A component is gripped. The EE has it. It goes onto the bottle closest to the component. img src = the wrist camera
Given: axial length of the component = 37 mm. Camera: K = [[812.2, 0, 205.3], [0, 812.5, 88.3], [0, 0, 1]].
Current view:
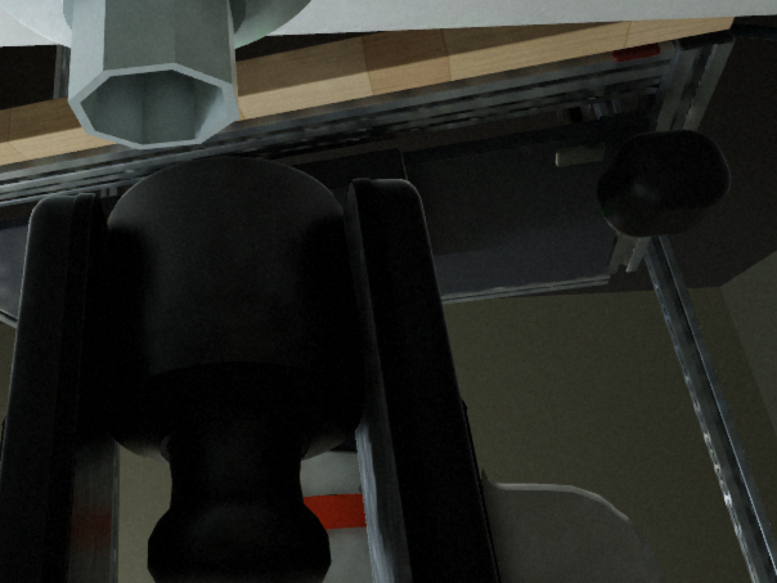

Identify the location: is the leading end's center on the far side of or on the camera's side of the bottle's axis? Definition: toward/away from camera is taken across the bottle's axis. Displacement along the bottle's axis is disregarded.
camera's side
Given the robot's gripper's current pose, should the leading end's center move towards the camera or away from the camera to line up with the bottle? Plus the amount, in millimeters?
away, 3 mm
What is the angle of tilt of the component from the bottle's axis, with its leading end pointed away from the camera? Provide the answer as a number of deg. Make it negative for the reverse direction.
+14
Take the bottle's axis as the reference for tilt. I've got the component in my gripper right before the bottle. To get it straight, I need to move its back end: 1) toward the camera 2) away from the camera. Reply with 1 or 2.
2
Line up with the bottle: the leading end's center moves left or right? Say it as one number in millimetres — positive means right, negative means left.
-8
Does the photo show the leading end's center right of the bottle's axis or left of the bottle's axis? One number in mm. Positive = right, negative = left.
+8
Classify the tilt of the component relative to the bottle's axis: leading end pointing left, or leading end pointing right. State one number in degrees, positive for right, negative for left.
+1
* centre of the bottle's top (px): [155, 110]
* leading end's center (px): [226, 229]
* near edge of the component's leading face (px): [228, 150]
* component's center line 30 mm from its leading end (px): [236, 508]
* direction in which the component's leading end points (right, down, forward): [-0.01, -0.70, 0.71]
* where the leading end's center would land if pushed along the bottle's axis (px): [218, 95]
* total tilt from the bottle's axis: 14°
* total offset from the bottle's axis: 9 mm
